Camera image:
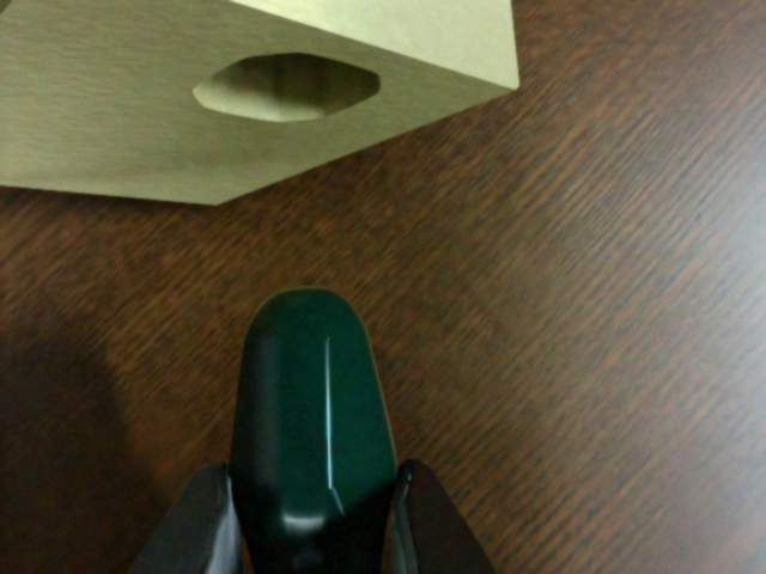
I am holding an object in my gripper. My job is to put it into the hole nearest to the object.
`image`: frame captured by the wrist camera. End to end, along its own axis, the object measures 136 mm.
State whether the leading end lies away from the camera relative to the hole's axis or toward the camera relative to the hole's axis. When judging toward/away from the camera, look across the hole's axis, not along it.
away
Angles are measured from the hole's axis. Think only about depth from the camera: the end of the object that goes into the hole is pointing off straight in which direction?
Toward the camera
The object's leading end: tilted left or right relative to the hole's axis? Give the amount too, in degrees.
right, 1°
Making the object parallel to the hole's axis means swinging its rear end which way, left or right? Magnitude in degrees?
right, 1°
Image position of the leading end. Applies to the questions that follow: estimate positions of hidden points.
(303, 286)
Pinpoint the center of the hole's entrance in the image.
(288, 91)
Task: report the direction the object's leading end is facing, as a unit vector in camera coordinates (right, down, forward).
[-0.06, -1.00, 0.01]
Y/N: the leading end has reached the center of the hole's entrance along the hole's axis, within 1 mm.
no
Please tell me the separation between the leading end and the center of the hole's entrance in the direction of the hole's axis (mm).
23 mm
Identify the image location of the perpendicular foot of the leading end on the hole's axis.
(302, 282)
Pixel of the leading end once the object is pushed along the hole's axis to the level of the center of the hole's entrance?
(290, 104)
